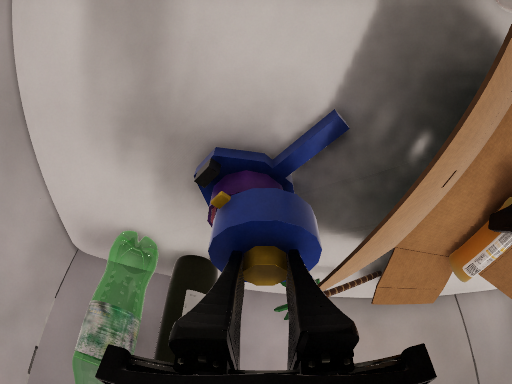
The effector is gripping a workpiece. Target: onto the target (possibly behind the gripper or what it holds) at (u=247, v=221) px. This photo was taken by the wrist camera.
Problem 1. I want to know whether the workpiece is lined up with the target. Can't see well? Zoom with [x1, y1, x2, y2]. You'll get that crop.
[180, 130, 380, 330]
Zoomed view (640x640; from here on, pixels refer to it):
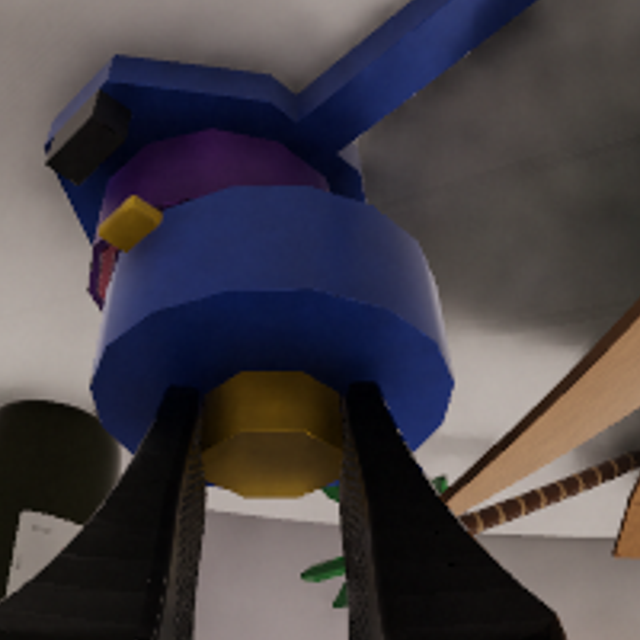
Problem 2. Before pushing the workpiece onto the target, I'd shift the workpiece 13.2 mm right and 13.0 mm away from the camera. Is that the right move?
Not yet. That move goes the wrong way. Move the workpiece 13.2 mm left and 13.0 mm away from the camera. Then slide it straight on.
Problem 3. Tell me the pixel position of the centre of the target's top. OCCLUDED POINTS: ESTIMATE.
[214, 292]
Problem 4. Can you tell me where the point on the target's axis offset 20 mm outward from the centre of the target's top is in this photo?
[210, 359]
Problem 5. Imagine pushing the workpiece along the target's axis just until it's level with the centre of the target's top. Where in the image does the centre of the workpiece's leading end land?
[272, 257]
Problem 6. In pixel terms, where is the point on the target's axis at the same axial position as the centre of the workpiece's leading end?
[211, 342]
